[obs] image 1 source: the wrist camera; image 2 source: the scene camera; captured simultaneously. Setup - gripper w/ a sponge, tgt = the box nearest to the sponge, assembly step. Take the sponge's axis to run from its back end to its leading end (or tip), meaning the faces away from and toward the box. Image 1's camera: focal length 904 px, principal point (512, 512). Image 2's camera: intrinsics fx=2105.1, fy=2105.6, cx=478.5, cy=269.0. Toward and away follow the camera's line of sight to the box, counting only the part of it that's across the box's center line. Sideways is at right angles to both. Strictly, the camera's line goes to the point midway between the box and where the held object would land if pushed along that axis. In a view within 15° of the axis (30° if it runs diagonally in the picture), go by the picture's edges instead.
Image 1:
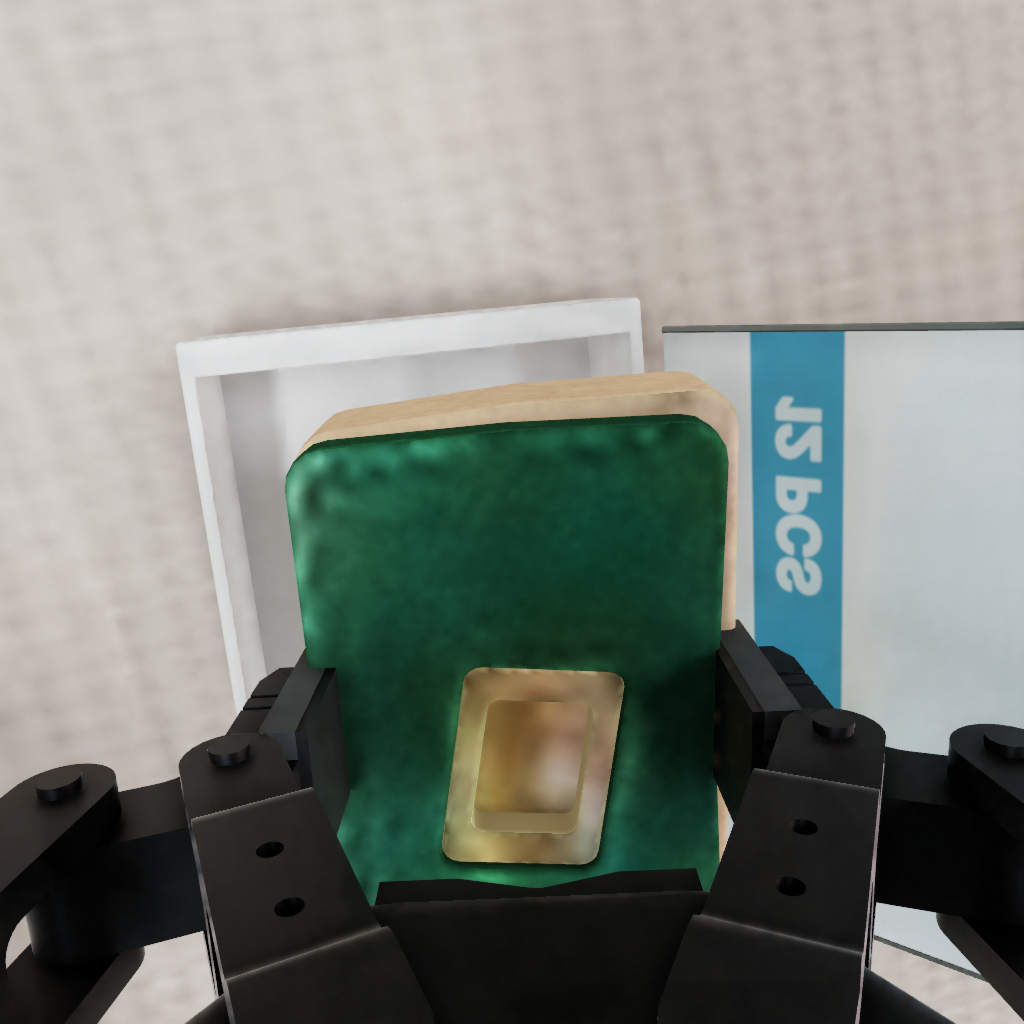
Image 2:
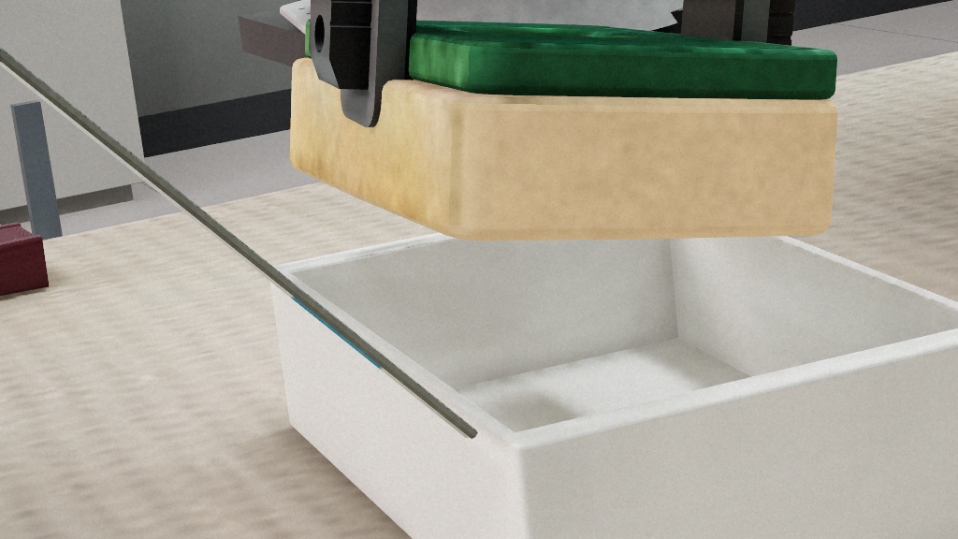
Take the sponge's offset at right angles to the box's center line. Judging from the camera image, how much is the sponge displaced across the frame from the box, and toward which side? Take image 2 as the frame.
10 mm toward the left
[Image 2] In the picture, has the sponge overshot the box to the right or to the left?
It has overshot to the left.
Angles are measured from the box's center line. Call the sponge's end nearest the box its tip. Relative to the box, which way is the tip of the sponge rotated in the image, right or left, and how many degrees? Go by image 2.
Left, 8 degrees
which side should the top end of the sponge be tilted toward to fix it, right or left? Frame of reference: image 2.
left
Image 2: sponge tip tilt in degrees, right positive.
-8
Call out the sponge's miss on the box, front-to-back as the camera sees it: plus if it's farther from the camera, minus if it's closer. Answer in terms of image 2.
-4 mm
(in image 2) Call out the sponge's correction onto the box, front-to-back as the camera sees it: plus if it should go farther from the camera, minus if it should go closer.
+4 mm
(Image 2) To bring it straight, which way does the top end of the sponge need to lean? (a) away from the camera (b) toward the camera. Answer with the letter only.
b
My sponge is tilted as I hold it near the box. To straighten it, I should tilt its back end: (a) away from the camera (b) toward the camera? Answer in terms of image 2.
b
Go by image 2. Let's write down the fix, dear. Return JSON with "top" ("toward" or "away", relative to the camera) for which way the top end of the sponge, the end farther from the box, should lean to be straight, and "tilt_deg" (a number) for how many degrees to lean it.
{"top": "toward", "tilt_deg": 7}
